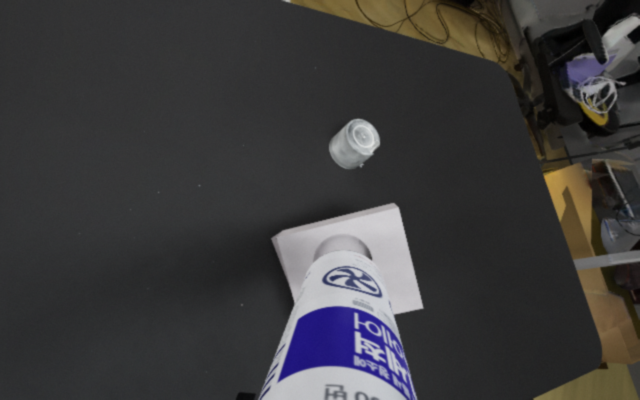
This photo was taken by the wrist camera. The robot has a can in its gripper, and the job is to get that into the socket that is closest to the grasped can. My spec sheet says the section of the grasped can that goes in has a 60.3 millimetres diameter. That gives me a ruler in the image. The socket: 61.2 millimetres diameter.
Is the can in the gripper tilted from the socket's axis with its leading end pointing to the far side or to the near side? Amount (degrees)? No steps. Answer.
Near side, 1°
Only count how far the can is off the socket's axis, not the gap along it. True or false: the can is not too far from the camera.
True
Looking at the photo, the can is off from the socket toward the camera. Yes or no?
Yes
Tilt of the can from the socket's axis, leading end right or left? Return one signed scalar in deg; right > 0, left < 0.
0
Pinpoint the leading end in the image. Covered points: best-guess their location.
[344, 287]
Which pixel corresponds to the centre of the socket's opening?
[342, 262]
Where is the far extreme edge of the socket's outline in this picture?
[341, 291]
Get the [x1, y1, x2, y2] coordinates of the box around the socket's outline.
[313, 233, 372, 291]
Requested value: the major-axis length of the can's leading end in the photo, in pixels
78 px
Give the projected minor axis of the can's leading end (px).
74 px
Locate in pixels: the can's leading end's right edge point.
[383, 290]
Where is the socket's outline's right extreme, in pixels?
[372, 264]
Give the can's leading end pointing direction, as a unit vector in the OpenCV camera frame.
[0.09, -0.13, 0.99]
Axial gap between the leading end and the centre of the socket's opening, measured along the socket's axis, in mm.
Hard to tell from this far: probably 79 to 115 mm. A closer look would help.
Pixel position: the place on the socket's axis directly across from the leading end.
[340, 301]
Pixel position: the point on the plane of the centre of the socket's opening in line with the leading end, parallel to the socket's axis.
[345, 252]
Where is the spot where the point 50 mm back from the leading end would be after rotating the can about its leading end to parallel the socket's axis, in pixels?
[343, 318]
